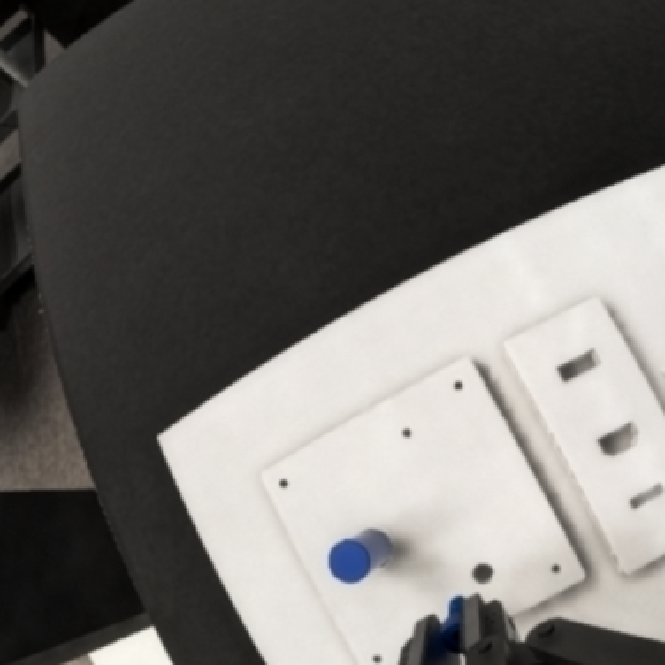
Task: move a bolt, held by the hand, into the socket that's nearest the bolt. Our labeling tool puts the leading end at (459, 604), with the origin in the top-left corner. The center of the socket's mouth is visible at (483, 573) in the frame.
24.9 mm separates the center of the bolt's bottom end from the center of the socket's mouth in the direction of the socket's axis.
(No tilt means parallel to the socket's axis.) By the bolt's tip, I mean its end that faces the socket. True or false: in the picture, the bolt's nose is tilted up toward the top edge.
True
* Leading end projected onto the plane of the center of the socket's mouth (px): (463, 591)
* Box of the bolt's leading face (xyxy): [449, 595, 470, 613]
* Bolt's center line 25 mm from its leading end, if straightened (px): (455, 620)
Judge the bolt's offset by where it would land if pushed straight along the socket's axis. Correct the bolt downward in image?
No
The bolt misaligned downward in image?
Yes
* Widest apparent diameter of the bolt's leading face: 21 px
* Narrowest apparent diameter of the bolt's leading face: 18 px
